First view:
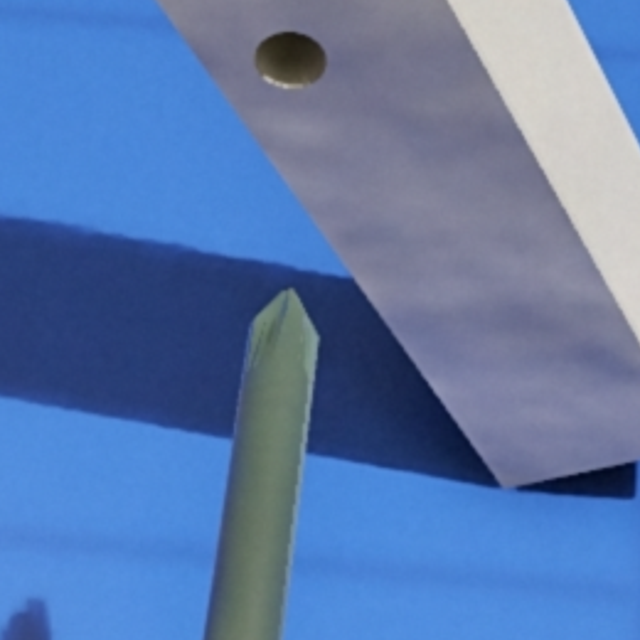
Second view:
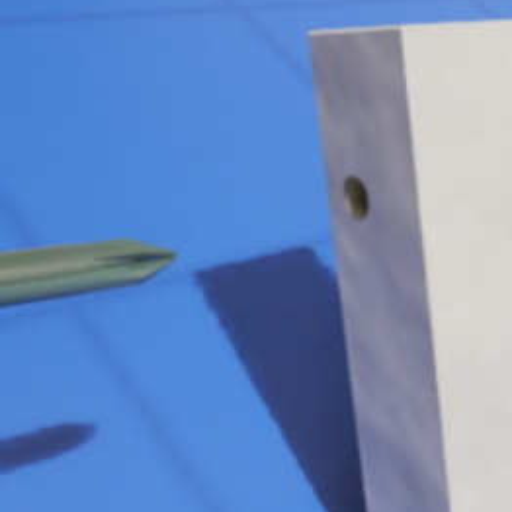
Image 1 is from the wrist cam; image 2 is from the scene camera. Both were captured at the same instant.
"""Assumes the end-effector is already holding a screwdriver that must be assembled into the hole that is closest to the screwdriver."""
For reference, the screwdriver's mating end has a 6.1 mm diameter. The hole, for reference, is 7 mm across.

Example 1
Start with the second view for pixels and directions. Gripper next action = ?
Tilt the screwdriver's back end 3.9° toward the bottom of the picture and 4.8° further from the camera, pivoting on its leading end. Shift the screwdriver 0.003 m toward the top of the picture and 0.002 m further from the camera. Then guide it straight in.
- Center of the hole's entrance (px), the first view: [290, 60]
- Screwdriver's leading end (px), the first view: [289, 294]
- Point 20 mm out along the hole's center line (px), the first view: [265, 217]
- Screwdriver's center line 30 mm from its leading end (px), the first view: [254, 554]
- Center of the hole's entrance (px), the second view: [355, 198]
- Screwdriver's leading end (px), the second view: [174, 255]
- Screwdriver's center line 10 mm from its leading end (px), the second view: [90, 267]
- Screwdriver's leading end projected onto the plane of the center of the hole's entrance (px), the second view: [365, 214]
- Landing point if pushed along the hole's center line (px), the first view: [322, 69]
